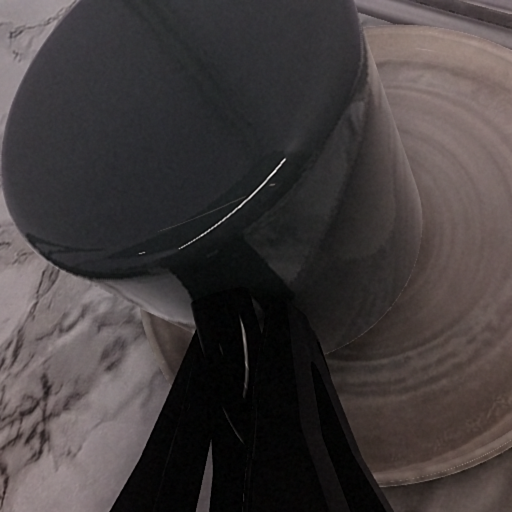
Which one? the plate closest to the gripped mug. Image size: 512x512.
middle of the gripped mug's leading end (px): (287, 232)
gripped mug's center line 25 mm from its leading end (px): (260, 203)
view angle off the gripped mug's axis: 31.2°
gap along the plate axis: 11.2 mm
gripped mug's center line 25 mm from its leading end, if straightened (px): (265, 205)
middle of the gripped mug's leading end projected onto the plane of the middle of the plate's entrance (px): (295, 242)
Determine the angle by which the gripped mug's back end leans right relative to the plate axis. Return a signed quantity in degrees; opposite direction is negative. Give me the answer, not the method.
-3.3
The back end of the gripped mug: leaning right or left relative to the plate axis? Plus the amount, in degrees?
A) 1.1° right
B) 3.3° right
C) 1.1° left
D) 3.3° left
D
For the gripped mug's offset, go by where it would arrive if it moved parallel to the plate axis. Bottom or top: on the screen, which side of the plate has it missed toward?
bottom
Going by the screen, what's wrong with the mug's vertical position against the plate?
It's low
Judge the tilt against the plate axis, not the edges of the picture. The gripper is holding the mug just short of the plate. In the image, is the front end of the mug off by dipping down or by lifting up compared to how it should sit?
down
